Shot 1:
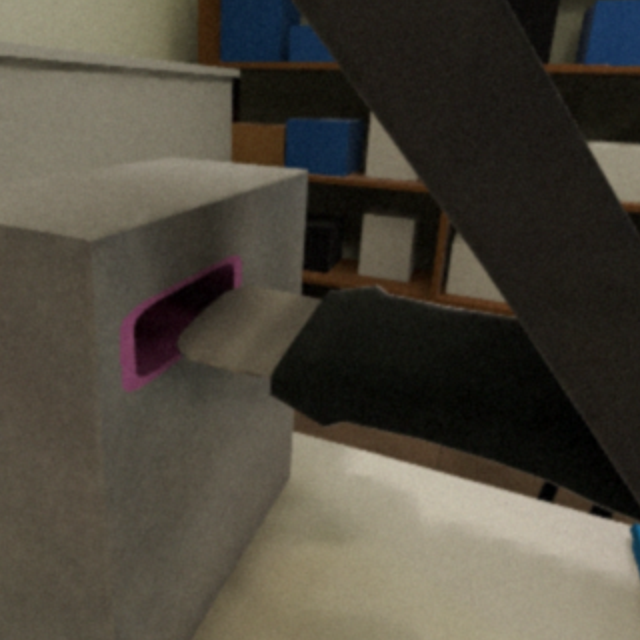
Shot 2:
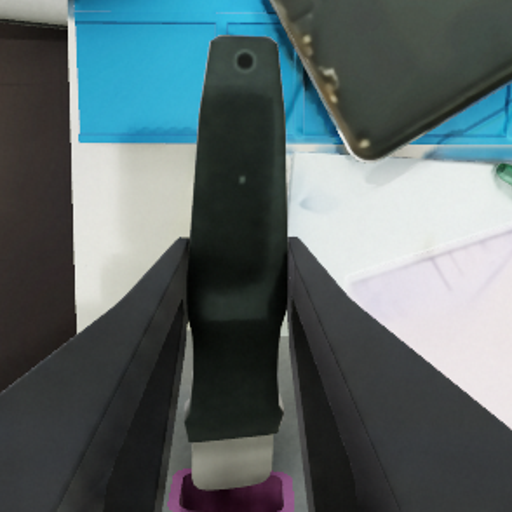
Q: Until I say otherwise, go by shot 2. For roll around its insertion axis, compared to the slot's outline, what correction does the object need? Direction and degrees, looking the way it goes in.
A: Clockwise 8.0°
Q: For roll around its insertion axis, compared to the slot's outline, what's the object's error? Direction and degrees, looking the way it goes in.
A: Counterclockwise 8.0°
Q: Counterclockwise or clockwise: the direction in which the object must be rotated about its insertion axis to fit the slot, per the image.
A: clockwise
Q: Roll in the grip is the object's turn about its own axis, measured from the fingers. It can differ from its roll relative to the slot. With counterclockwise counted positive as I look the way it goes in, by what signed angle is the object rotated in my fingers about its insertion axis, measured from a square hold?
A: 6.2°
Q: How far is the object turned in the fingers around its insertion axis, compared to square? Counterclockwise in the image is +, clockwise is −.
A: 6.2°
